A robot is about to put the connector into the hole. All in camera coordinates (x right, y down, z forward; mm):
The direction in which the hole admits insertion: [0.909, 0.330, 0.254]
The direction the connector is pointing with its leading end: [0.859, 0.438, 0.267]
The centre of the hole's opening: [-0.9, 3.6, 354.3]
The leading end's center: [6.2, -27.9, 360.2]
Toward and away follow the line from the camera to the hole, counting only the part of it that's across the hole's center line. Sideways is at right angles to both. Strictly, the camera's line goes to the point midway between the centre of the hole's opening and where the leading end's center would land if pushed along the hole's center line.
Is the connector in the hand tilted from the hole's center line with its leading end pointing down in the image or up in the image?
down
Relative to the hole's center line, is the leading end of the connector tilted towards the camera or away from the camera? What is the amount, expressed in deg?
0.6° away
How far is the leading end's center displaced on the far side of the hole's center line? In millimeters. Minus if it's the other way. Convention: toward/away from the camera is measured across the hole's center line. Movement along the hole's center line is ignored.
8
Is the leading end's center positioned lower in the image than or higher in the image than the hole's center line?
higher
